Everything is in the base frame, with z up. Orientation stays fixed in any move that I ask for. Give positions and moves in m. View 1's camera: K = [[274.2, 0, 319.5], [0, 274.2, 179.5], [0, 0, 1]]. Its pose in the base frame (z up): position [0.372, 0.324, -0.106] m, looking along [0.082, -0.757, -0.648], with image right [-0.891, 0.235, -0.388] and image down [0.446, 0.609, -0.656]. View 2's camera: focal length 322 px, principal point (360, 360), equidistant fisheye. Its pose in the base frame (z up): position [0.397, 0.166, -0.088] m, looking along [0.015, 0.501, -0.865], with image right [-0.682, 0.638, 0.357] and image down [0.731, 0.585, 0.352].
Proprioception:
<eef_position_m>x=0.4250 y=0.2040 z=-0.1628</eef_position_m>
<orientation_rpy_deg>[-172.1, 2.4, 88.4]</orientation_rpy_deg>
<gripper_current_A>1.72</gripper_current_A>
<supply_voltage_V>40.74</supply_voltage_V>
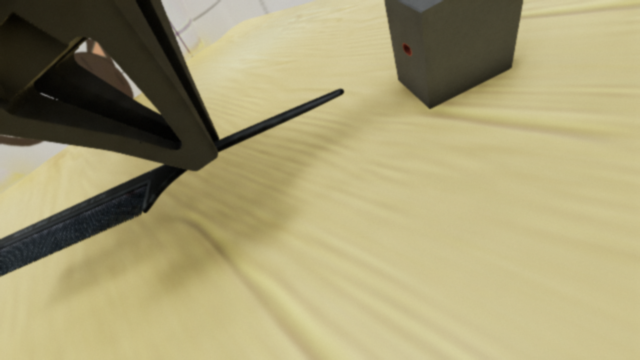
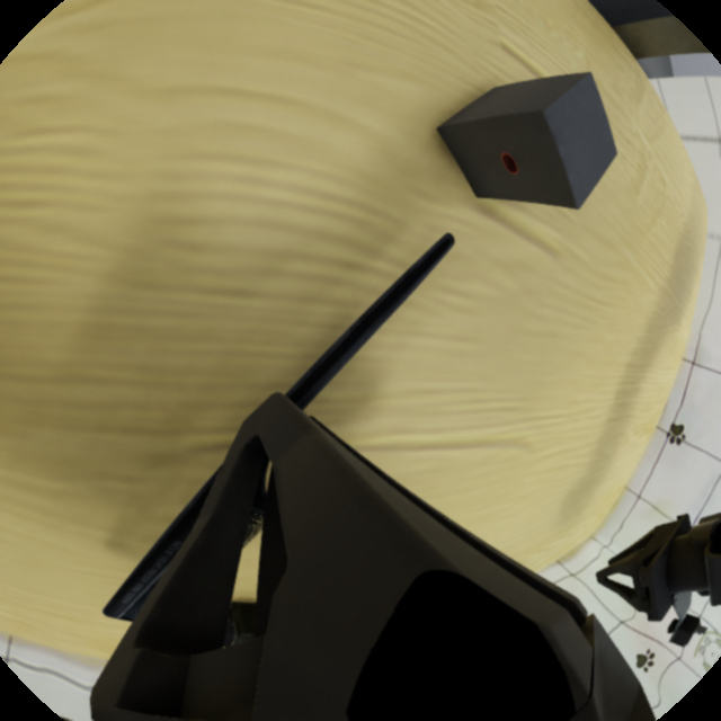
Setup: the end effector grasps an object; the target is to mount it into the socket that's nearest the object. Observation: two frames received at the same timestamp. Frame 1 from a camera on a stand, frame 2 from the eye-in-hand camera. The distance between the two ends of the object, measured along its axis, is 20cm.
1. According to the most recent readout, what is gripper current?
1.72 A
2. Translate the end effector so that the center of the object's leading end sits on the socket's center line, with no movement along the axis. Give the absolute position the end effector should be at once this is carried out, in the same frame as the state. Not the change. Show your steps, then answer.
Now at x=0.4250 y=0.2040 z=-0.1628
Move by x=0.0000 y=-0.0043 z=0.0011
x: 0.4250 + 0.0000 = 0.4250
y: 0.2040 - 0.0043 = 0.1997
z: -0.1628 + 0.0011 = -0.1617
Answer: x=0.4250 y=0.1997 z=-0.1617
